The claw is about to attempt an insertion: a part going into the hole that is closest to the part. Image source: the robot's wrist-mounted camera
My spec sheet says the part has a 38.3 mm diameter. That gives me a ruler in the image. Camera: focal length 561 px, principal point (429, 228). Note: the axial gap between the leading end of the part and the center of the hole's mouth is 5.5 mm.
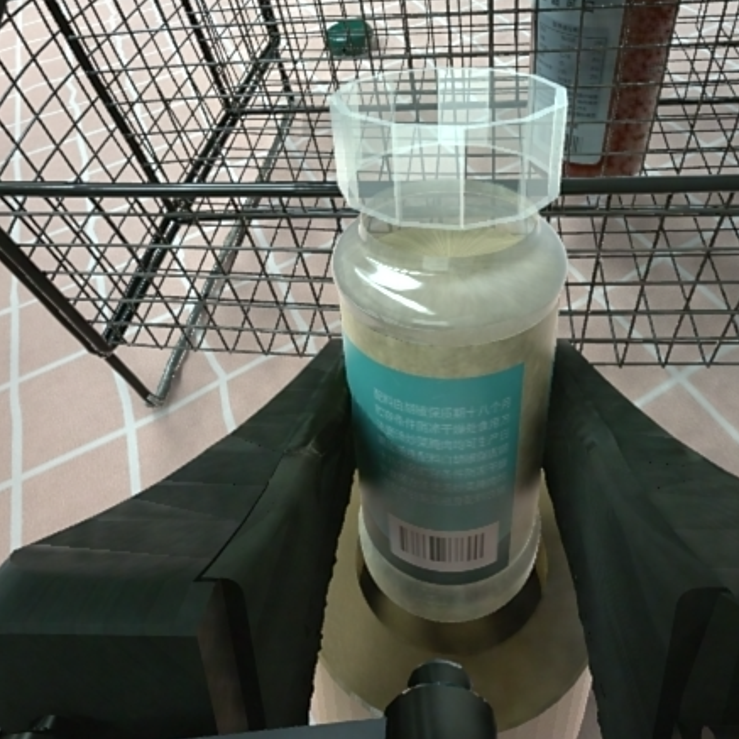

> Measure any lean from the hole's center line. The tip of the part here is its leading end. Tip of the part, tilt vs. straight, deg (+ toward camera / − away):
-3°
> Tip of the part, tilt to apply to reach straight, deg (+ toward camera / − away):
3°
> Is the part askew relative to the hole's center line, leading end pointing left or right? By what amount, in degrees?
1 deg right
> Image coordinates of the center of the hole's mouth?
(450, 549)
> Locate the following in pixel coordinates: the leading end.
(448, 534)
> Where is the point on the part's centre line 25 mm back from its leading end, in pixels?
(448, 455)
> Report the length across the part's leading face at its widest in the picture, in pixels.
170
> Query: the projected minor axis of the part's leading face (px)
162
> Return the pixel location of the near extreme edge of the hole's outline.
(447, 654)
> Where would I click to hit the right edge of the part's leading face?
(533, 538)
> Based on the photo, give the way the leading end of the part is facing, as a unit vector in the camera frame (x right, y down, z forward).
[0.02, 0.88, 0.47]
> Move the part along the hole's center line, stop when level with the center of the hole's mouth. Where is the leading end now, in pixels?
(448, 550)
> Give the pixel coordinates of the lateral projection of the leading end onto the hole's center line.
(451, 532)
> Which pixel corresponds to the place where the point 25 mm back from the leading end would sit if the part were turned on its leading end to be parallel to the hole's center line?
(451, 449)
